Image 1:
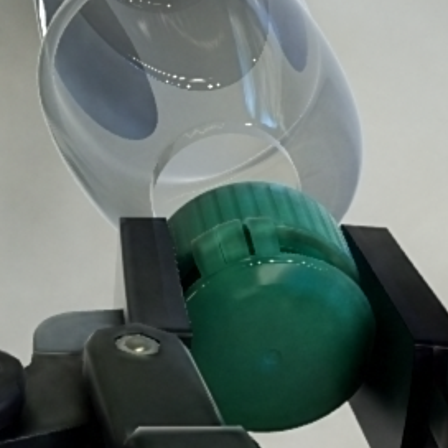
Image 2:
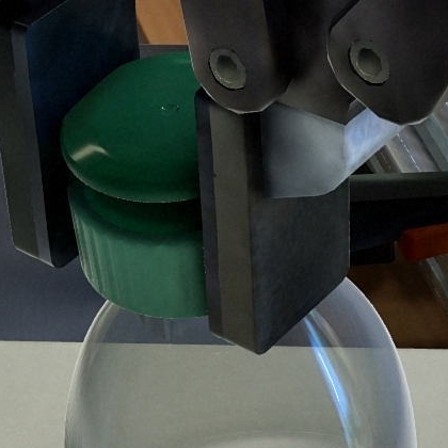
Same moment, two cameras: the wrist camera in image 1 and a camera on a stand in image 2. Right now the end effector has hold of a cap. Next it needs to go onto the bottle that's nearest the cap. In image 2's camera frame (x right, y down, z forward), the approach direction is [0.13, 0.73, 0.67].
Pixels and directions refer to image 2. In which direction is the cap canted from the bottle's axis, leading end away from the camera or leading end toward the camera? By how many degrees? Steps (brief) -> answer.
If it were straight, the cap would be seen about 49° from end-on
It's seen about 49° from end-on
Its back end leans 49 - 49 = 0°
=> 0 deg
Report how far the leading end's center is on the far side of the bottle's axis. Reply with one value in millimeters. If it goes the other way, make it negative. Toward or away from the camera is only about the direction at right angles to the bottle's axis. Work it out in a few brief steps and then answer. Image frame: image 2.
Image 2: leading end at [191, 241], bottle at [217, 290]
Image 1: leading end at [246, 268], bottle at [222, 188]
Let g be the gap along the axis, d the offset away from image 2's camera, and s the offset to the right in image 2
s ≈ -2.4 mm
In image 2 it looks 6.8 mm out along the axis: 0.74 g + 0.67 d = 6.8
In image 1 it looks 12.4 mm out along the axis: 0.48 g - 0.82 d - 0.33 s = 12.4
Solving: g = 14.4 mm, d = -5.7 mm
=> -5.7
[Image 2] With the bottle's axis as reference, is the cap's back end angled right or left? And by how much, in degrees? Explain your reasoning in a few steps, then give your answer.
Leading end at [191, 241]
20 mm back along its center line: [172, 122]
If it were straight, that would be at [173, 121]
The difference has a component of 1.2 px left
At about 7.99 px/mm, that's 1.2 / 7.99 = 0.2 mm
Its back end leans asin(0.2 / 20) = 1° that way, so its leading end points right
=> Left, 1 deg
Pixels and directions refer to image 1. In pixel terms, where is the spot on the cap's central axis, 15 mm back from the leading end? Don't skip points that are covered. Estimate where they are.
[263, 326]
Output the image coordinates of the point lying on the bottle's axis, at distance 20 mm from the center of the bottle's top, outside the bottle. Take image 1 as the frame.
[242, 252]
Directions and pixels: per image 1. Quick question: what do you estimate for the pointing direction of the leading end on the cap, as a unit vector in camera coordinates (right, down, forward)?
[0.02, -0.42, 0.91]
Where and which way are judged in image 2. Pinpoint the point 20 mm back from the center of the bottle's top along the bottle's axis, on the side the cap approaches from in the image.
[200, 179]
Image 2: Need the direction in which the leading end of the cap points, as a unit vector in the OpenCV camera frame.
[0.14, 0.73, 0.67]
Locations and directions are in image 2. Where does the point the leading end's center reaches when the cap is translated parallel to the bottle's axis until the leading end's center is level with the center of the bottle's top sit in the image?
[203, 321]
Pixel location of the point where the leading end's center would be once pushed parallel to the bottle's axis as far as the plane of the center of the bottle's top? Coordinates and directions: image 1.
[232, 221]
